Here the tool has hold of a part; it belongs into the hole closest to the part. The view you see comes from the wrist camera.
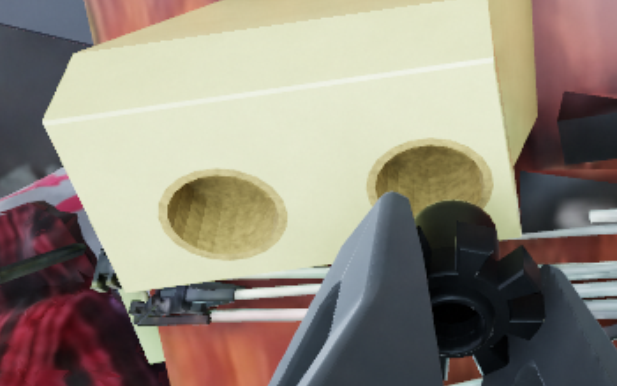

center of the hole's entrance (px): [430, 186]
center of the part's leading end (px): [452, 230]
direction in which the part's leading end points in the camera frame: [-0.04, -0.49, 0.87]
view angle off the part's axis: 41.4°
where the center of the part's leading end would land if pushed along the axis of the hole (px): [449, 175]

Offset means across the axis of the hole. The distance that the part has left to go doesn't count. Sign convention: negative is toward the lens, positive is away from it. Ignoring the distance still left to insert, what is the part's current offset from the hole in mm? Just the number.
-2

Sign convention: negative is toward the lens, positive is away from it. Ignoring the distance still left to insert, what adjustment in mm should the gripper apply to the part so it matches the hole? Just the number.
2

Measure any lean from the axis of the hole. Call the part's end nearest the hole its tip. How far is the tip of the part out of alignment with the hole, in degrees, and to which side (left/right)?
2.2 degrees, right

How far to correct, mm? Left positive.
3 mm
